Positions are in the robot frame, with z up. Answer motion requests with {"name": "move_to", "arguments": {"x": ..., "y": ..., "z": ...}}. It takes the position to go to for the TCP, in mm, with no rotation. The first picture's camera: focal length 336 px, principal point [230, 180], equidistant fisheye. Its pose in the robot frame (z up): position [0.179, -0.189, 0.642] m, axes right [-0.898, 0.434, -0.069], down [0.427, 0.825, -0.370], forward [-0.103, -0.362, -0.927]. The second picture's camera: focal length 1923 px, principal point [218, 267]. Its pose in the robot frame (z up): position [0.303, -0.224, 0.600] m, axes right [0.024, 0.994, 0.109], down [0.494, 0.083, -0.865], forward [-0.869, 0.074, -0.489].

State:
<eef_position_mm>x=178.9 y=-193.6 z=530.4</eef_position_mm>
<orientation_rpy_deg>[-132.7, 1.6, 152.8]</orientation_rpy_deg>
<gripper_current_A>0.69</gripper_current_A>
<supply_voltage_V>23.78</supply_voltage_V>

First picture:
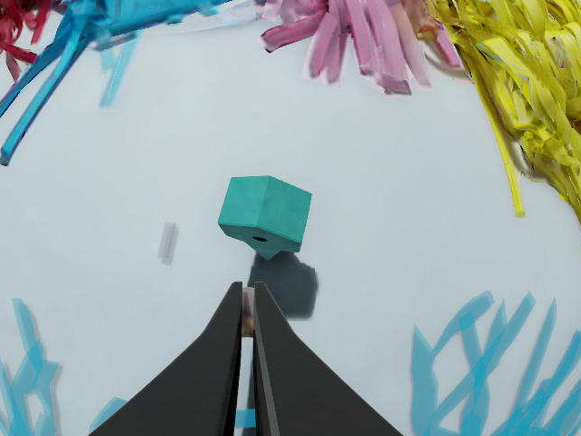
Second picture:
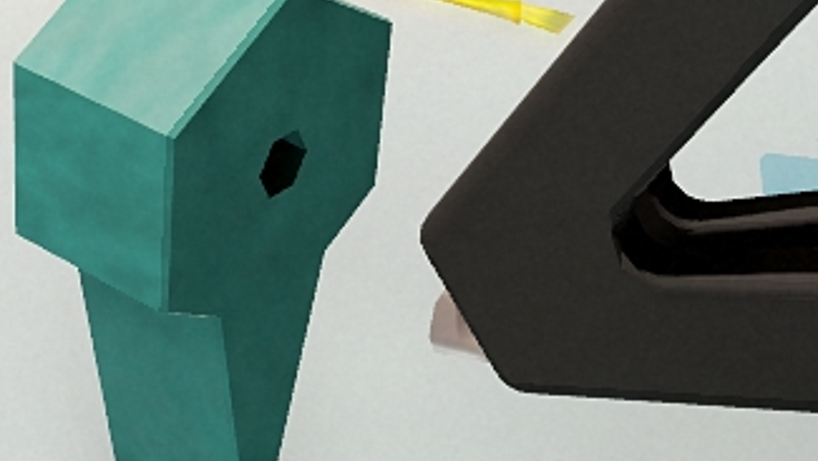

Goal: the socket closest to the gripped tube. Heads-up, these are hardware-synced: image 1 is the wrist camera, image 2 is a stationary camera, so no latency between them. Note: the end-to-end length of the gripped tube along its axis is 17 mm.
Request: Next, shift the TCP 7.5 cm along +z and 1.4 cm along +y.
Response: {"name": "move_to", "arguments": {"x": 178.9, "y": -179.6, "z": 605.4}}
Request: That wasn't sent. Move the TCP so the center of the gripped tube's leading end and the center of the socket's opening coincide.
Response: {"name": "move_to", "arguments": {"x": 168.3, "y": -205.9, "z": 537.2}}
